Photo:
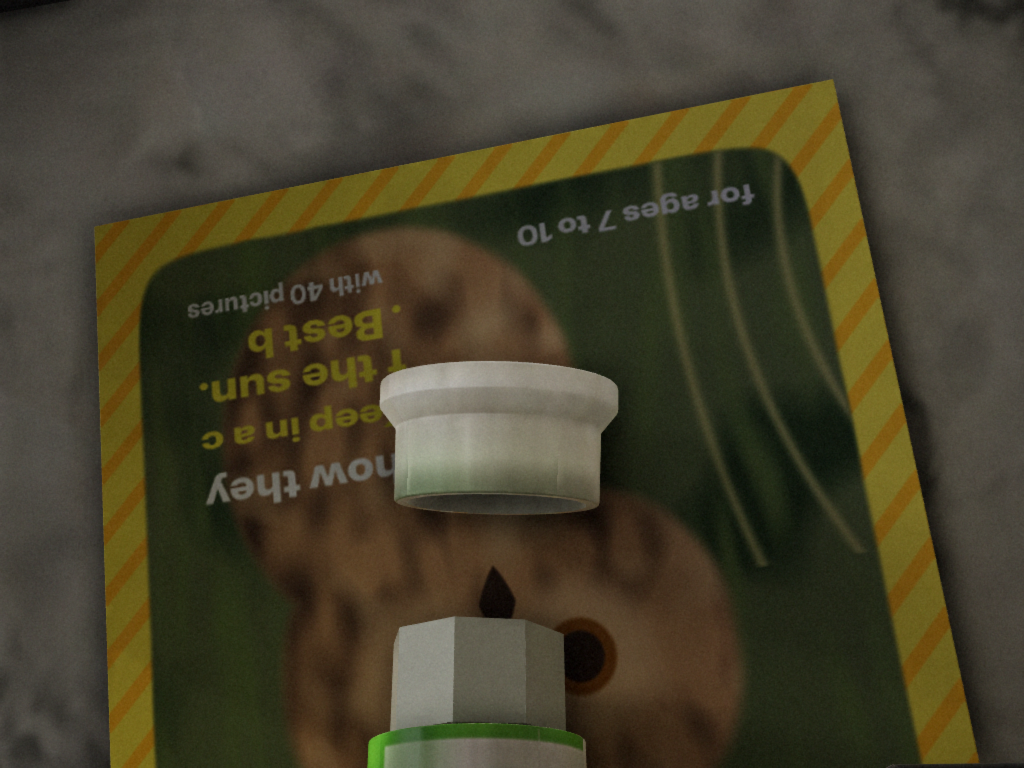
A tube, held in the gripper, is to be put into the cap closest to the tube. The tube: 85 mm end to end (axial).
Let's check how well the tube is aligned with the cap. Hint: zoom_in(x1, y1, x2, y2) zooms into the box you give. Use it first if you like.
zoom_in(340, 348, 760, 768)
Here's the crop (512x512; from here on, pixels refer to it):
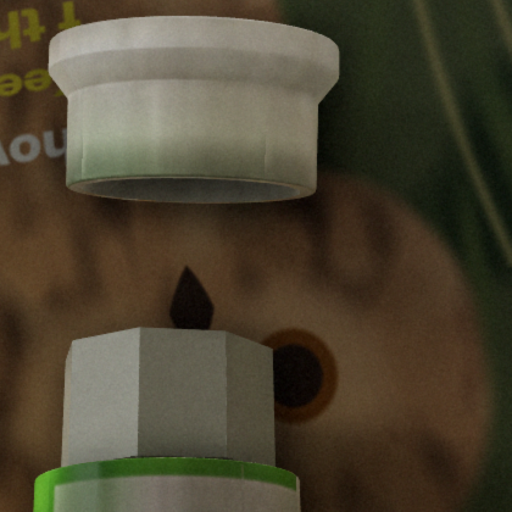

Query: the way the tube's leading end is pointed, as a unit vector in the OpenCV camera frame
[-0.01, -0.90, 0.45]

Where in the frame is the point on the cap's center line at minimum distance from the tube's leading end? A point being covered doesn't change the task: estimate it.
[187, 354]

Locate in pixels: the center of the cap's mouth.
[191, 190]

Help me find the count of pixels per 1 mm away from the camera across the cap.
0.9

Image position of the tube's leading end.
[167, 354]

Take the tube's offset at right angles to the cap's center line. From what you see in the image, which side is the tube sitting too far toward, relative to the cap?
The left

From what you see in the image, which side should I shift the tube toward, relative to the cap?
The right

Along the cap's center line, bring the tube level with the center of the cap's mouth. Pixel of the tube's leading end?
[171, 190]

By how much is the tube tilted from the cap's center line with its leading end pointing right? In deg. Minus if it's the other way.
-1

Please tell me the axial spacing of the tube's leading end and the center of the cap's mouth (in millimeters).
18.5 mm

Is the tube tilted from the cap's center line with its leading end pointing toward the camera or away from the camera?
away

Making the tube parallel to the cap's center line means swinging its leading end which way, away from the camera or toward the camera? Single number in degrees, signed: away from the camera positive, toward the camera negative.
-15

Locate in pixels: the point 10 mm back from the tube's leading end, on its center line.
[167, 444]

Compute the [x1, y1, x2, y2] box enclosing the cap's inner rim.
[81, 178, 298, 201]
